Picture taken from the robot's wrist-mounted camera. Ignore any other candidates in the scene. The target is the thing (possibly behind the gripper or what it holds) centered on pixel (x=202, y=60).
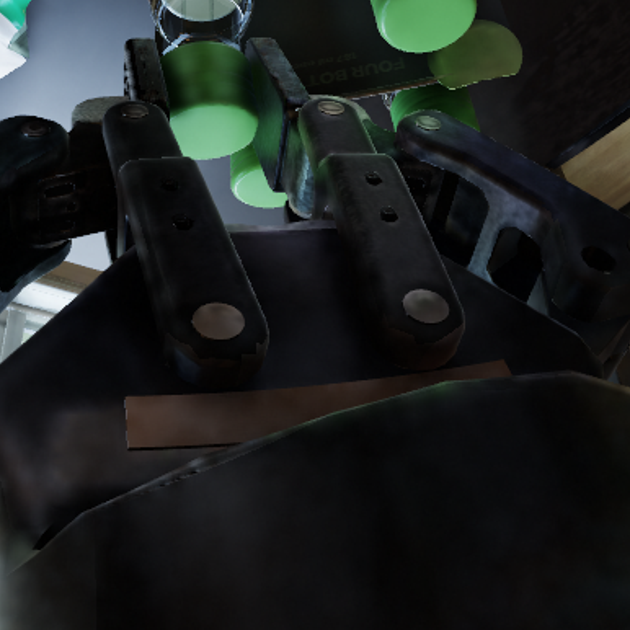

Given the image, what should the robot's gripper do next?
Tilt the held cap's rear end 5.3 degrees left and 5.2 degrees toward the camera, pivoting on its leading end. Then guide it straight on.
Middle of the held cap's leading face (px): (200, 73)
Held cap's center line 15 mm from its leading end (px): (206, 124)
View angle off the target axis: 45.8 degrees
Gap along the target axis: 4.5 mm
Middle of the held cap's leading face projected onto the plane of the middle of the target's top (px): (200, 60)
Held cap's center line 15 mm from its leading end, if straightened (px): (200, 120)
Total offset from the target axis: 0.6 mm
